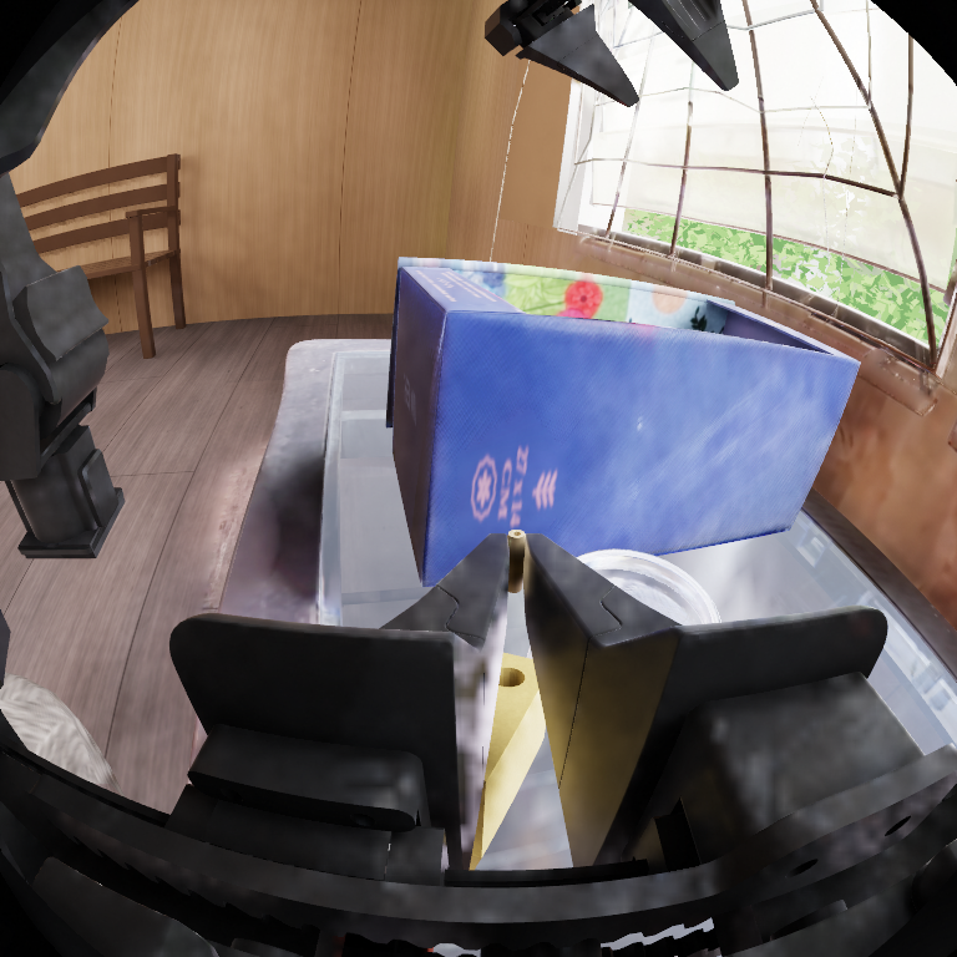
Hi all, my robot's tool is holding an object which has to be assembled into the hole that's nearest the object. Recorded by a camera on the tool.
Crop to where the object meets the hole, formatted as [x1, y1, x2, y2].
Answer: [410, 510, 640, 740]
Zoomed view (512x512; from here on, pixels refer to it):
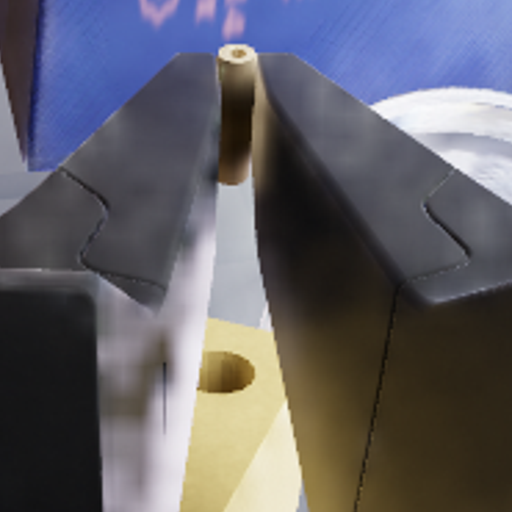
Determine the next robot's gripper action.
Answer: Swing the object's tail end 11° away from the viewer, pivoting on its leading end. Then slide it straight in.
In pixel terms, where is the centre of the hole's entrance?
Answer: (217, 371)
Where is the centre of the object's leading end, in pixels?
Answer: (231, 176)
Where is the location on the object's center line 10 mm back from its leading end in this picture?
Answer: (234, 98)
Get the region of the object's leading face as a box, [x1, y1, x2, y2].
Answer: [212, 165, 250, 187]
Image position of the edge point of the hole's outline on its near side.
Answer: (216, 394)
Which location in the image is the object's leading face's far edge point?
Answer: (231, 164)
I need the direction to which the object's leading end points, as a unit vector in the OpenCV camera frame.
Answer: [0.00, 0.92, 0.39]
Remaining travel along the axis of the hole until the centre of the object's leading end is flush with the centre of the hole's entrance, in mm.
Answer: 25.9 mm
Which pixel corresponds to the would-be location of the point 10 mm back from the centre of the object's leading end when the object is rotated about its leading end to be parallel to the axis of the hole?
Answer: (235, 90)
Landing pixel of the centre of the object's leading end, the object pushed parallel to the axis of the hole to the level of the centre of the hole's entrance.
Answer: (219, 369)
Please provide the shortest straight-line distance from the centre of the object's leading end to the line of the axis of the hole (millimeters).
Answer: 0.6
